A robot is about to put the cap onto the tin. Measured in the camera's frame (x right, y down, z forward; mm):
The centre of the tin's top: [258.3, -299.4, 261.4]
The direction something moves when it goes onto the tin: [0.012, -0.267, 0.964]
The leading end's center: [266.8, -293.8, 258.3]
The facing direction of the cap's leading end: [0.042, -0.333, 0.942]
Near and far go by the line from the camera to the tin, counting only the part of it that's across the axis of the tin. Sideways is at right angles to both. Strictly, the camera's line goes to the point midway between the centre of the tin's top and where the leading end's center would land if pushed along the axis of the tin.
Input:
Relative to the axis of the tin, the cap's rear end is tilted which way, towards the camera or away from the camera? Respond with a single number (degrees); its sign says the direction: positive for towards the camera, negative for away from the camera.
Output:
+4
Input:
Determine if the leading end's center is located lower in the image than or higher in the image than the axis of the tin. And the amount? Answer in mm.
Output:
9 mm lower
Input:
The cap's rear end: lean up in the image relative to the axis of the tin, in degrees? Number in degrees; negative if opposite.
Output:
-2
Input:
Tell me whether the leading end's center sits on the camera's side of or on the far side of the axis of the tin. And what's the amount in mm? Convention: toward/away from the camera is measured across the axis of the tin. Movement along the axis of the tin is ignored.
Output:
4 mm to the far side
